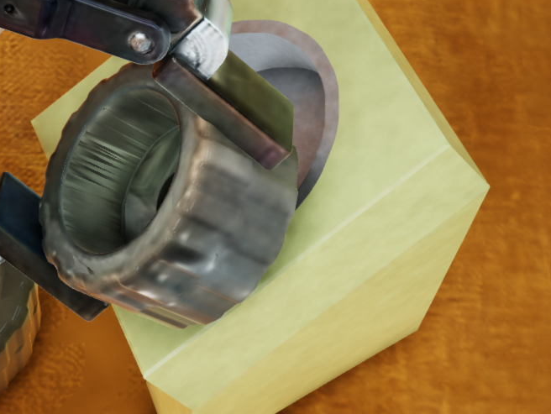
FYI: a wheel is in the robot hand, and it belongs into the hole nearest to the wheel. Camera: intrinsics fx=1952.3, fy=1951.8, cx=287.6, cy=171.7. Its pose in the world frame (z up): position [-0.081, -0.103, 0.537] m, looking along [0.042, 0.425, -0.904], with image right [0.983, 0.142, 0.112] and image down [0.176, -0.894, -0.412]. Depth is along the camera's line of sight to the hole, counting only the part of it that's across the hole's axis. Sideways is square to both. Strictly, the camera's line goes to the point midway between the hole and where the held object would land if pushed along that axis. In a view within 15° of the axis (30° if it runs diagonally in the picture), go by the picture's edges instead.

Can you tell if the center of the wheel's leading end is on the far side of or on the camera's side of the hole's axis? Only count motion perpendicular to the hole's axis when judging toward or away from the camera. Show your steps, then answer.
Leading end at (209, 211), hole at (216, 141)
Gap along the axis ≈ 8.7 mm
Pushed straight in, it lands at (228, 227)
Its miss has a component of 64.3 px towards the camera
Scale that way ≈ 2.87 px/mm
Offset = 64.3 / 2.87 = 22.4 mm
Answer: Camera's side
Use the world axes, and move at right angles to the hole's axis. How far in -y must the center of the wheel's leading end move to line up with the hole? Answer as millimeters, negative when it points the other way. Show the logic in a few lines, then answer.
Move down in the image ≈ -14.7 mm, along [-0.50, -0.79, -0.36]
Move away from the camera ≈ 22.4 mm, along [-0.62, 0.62, -0.48]
y: -14.7 × -0.79 + 22.4 × 0.62 = 25.5 mm
Answer: -25.5
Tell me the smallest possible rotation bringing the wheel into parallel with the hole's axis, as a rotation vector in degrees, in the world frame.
[-4, 12, -3]
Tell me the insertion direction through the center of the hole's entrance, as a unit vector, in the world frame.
[0.60, -0.01, -0.80]
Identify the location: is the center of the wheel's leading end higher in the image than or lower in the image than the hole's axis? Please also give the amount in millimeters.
Lower, 14.7 mm
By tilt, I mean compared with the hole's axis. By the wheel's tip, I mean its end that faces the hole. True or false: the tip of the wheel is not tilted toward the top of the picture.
False
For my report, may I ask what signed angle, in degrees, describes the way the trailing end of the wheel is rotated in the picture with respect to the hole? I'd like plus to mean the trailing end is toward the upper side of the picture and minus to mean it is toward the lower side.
-11°
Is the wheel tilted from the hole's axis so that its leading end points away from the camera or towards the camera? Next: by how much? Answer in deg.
Towards, 6 degrees
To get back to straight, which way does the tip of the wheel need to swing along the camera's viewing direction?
Away from the camera
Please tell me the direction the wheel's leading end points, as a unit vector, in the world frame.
[0.75, 0.07, -0.65]
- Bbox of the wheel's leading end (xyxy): [126, 98, 299, 329]
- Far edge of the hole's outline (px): (149, 86)
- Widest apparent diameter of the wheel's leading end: 243 px
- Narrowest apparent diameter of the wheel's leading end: 154 px
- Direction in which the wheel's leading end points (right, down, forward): [0.68, 0.34, 0.65]
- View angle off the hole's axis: 44 degrees
